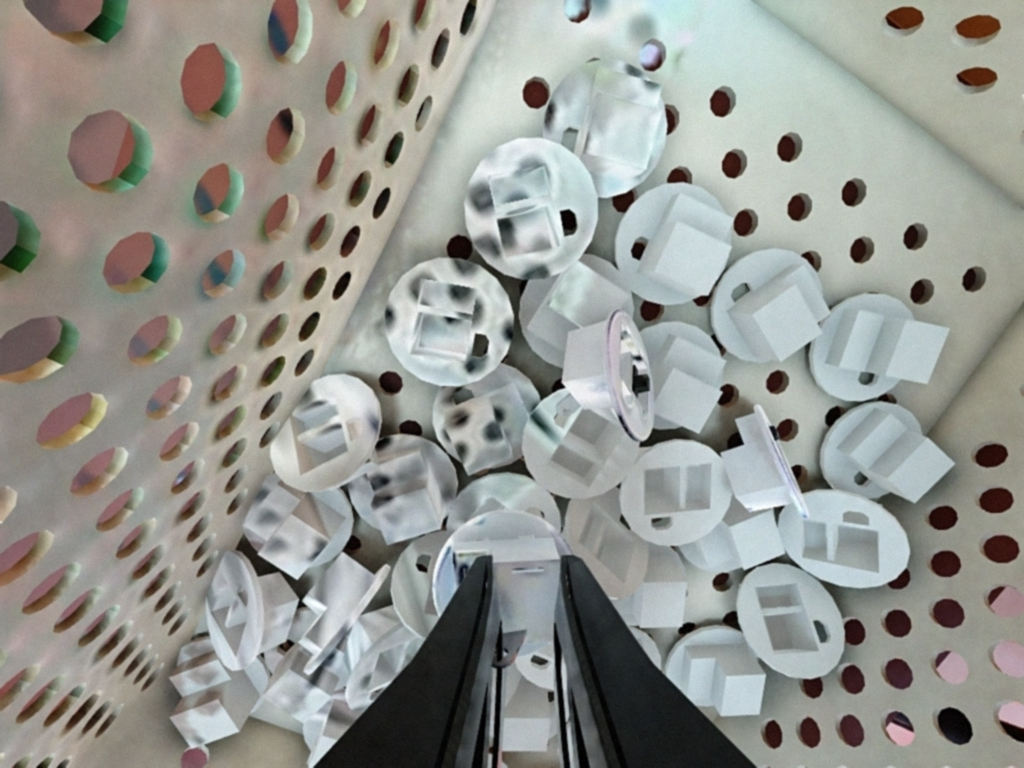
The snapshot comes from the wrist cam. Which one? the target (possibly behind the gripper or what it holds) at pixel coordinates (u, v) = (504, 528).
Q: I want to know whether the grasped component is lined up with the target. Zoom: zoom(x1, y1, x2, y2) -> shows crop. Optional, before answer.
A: zoom(300, 330, 710, 740)
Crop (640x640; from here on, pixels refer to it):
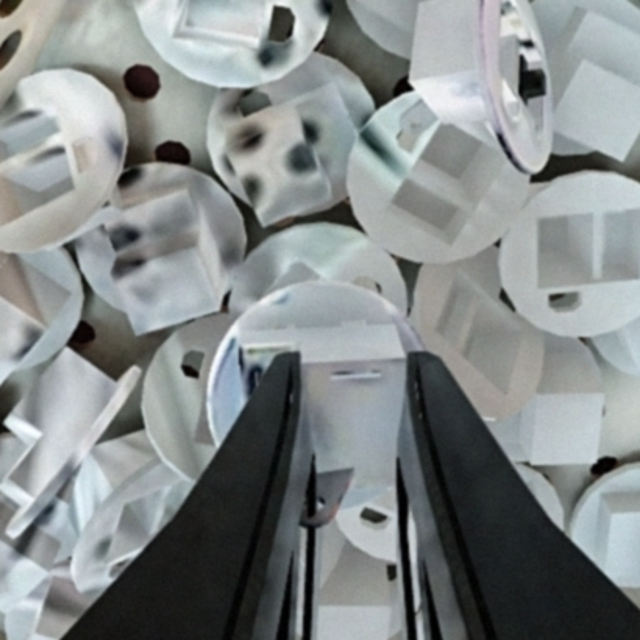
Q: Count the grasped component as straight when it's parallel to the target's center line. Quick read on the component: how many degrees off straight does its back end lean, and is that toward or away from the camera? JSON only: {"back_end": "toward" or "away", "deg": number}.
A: {"back_end": "toward", "deg": 15}
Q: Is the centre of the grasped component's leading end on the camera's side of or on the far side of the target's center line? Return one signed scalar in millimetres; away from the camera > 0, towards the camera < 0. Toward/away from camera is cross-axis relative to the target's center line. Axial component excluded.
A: -2.1
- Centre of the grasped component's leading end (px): (321, 390)
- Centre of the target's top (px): (318, 309)
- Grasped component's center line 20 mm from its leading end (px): (328, 457)
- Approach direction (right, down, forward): [-0.06, -0.22, 0.97]
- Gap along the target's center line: 26.2 mm
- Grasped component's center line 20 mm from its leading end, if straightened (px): (329, 496)
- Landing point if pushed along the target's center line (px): (315, 299)
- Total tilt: 15°
